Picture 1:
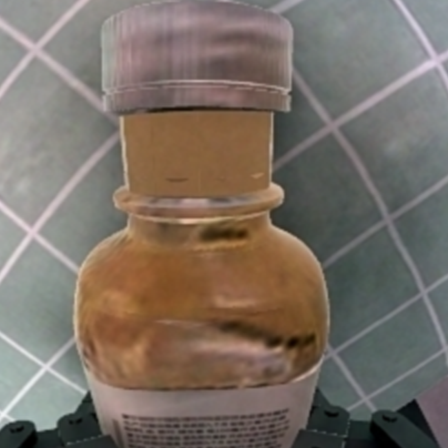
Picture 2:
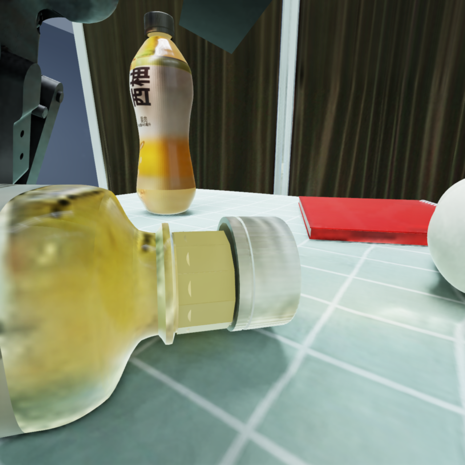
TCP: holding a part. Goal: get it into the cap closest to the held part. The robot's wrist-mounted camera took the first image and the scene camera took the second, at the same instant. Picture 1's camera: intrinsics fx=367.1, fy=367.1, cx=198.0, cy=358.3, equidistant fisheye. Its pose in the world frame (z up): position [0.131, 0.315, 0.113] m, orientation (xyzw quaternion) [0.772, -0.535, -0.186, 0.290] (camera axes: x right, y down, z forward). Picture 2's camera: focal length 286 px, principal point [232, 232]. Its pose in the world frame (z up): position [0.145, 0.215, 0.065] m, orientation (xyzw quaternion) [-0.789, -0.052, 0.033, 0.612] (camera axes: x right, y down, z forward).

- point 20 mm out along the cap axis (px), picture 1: [196, 187]

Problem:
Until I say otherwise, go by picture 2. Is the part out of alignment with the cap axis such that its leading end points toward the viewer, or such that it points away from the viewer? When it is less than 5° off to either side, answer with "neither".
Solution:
neither
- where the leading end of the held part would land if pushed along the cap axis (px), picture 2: [224, 277]

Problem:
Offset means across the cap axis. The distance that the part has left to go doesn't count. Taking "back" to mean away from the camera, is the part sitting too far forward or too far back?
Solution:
too far back

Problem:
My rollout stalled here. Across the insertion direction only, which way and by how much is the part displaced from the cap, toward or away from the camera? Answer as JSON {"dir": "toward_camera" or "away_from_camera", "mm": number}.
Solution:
{"dir": "away_from_camera", "mm": 1}
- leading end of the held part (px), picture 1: [196, 110]
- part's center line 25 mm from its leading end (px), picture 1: [198, 208]

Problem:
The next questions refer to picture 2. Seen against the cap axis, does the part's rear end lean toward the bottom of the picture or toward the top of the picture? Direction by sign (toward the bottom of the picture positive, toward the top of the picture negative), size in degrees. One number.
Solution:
+0.1
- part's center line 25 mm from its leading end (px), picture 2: [152, 282]
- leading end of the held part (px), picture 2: [222, 277]
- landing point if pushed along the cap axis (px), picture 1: [196, 106]
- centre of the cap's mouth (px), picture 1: [196, 106]
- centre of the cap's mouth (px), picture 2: [225, 272]
